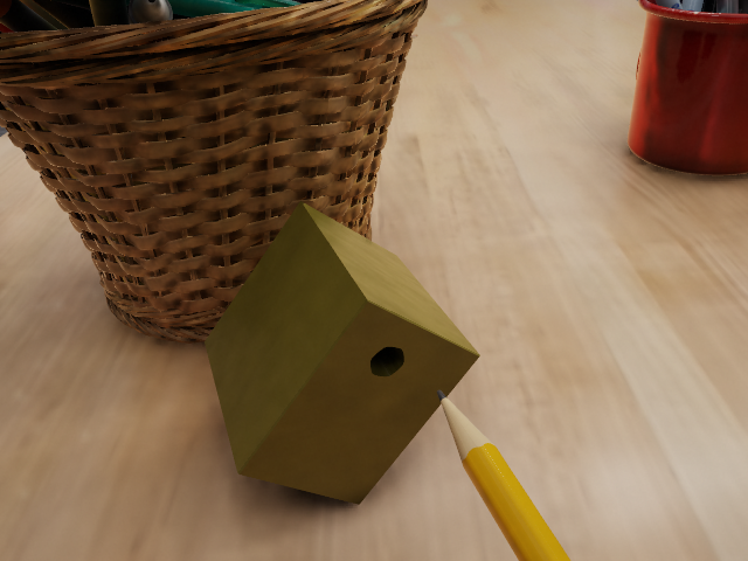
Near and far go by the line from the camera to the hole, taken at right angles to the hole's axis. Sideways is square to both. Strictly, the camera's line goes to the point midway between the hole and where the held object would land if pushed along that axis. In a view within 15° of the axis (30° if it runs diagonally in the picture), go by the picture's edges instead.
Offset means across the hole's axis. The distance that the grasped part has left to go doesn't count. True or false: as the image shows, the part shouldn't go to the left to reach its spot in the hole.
False
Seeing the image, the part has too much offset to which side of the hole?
The right
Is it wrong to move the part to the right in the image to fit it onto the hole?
Yes
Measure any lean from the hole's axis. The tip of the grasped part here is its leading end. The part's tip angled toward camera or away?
toward
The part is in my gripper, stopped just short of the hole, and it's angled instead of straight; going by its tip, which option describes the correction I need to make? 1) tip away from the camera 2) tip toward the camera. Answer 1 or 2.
1
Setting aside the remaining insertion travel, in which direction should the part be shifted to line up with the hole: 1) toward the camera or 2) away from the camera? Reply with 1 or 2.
2
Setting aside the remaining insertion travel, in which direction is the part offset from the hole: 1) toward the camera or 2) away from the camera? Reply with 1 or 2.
1
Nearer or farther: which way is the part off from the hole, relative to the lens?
Nearer
